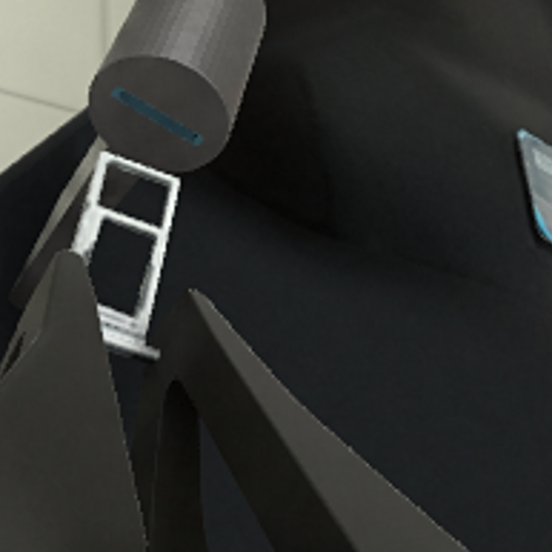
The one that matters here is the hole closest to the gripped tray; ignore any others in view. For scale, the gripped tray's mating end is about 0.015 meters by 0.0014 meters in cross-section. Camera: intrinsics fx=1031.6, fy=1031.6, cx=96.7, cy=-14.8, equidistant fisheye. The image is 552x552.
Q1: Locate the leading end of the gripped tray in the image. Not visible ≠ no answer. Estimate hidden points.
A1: (140, 165)
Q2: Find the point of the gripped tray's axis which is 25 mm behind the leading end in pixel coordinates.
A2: (108, 300)
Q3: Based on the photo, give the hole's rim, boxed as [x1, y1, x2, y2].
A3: [116, 89, 198, 142]
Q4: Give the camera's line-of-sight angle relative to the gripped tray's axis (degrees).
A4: 61°
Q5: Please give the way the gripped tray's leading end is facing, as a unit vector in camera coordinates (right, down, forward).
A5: [0.22, -0.76, 0.61]
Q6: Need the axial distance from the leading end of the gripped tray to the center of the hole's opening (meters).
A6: 0.0140 m
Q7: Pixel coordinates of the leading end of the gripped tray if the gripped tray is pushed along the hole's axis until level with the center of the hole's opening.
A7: (161, 116)
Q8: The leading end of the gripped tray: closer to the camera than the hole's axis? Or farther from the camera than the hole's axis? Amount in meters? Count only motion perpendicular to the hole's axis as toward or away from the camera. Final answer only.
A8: closer, 0.0003 m
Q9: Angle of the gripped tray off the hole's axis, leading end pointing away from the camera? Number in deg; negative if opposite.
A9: -18
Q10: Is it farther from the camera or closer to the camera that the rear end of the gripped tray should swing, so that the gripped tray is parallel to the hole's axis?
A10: closer
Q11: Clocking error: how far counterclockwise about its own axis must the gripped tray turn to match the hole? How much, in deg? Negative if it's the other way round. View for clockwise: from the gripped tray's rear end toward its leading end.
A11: 0
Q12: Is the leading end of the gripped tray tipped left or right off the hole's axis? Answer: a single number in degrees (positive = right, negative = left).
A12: -9
